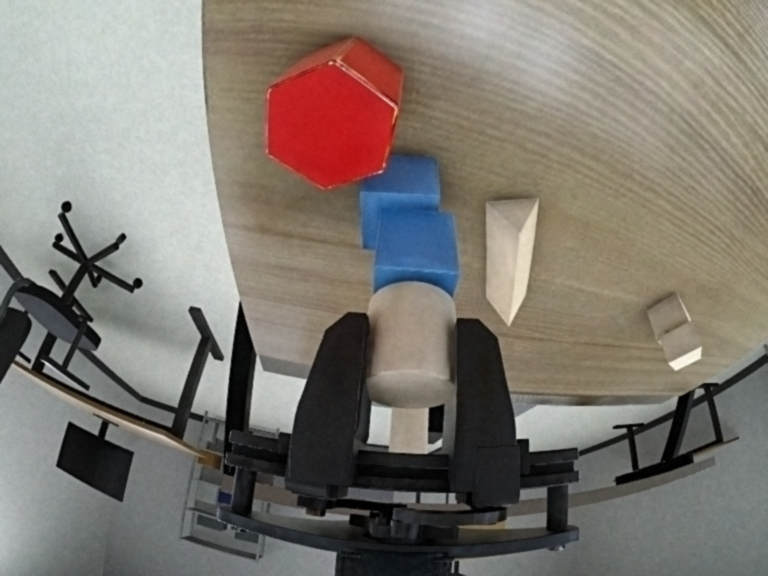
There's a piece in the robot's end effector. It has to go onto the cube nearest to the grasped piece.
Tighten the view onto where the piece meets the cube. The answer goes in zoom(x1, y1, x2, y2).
zoom(340, 220, 530, 410)
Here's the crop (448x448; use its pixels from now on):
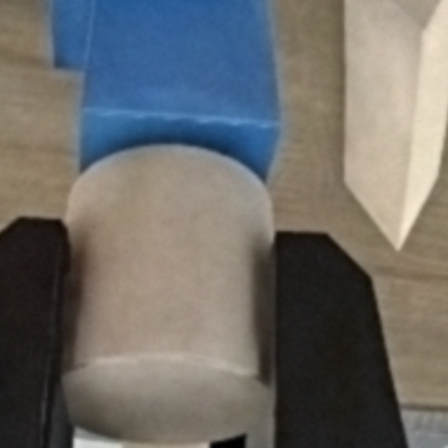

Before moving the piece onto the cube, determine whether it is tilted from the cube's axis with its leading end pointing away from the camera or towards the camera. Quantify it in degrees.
2° away

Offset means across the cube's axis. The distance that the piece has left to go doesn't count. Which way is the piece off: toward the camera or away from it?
Away from the camera, 2 mm.

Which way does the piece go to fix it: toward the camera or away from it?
Toward the camera, 2 mm.

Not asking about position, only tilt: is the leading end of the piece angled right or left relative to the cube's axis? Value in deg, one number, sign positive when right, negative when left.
0

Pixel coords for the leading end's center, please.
(169, 208)

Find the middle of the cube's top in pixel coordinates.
(172, 182)

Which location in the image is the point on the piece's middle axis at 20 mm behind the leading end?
(164, 332)

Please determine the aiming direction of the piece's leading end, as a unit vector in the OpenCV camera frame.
[0.08, -0.77, 0.64]

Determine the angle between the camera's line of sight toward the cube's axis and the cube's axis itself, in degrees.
54

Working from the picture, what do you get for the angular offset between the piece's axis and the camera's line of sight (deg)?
53

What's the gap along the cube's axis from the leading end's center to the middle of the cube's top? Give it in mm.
3 mm

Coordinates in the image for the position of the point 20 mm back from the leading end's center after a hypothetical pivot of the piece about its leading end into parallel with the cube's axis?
(165, 334)

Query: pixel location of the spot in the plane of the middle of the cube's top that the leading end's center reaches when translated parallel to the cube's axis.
(170, 190)

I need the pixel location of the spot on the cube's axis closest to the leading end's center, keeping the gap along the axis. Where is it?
(171, 200)
